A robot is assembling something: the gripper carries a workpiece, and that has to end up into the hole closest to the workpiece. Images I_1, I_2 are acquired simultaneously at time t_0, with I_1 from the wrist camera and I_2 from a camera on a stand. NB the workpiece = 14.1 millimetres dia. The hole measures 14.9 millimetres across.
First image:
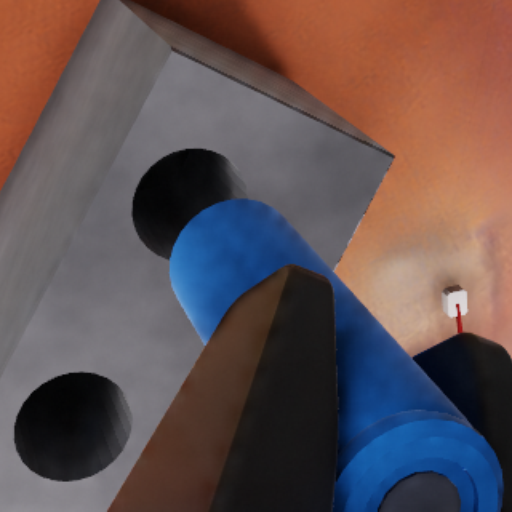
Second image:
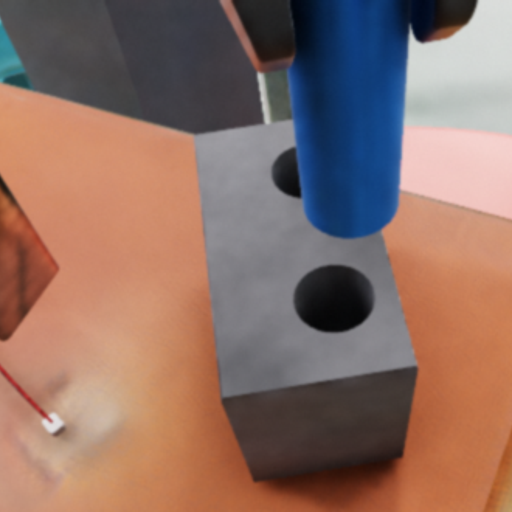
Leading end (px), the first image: (232, 259)
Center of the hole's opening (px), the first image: (190, 205)
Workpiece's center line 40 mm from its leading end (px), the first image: (369, 446)
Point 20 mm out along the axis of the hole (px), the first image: (233, 262)
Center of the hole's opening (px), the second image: (334, 297)
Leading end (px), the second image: (350, 205)
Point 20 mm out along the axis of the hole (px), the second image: (330, 226)
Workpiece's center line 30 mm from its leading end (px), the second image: (345, 15)
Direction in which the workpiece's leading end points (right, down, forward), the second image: [0.07, 0.48, 0.88]
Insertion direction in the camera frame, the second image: [0.06, 0.47, 0.88]
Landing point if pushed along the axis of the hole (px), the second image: (351, 302)
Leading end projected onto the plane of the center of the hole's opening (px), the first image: (176, 185)

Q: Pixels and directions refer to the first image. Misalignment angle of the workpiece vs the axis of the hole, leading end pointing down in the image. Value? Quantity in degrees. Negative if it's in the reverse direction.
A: -1

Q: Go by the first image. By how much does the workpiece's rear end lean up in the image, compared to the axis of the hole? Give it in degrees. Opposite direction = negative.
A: -1

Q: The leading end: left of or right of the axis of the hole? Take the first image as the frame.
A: Left

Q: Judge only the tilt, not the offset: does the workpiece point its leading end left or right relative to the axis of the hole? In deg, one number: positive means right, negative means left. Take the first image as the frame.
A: 0

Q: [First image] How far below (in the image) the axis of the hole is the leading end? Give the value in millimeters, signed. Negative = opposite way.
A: -2.9

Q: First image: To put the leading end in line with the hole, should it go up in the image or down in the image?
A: Down
